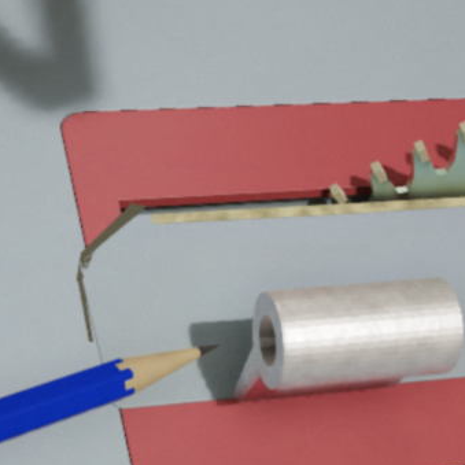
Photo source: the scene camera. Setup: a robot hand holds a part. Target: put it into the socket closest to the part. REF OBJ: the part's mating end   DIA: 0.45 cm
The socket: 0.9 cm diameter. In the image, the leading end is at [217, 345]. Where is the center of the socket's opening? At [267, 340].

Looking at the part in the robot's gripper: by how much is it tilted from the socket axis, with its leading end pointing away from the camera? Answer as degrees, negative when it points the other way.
22
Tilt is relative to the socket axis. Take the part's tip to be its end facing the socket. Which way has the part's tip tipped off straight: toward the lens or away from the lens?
Away from the lens, by 22°.
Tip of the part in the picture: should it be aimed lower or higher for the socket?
lower
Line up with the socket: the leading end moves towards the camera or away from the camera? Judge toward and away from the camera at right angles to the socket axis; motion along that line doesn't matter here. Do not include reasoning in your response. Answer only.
away
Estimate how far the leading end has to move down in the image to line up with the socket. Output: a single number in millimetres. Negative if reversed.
0
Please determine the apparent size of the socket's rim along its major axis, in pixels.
52
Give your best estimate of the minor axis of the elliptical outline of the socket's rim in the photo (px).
16
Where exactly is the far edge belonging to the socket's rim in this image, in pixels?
[259, 341]
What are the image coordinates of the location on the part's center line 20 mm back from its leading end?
[121, 378]
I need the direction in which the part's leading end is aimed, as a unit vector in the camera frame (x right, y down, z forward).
[0.78, -0.25, 0.58]
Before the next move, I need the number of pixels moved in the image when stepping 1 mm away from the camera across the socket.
1.8
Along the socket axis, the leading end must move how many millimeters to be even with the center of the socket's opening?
10 mm
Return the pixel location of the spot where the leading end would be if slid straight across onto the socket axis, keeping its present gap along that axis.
[210, 346]
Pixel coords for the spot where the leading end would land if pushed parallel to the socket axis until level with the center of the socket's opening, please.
[275, 340]
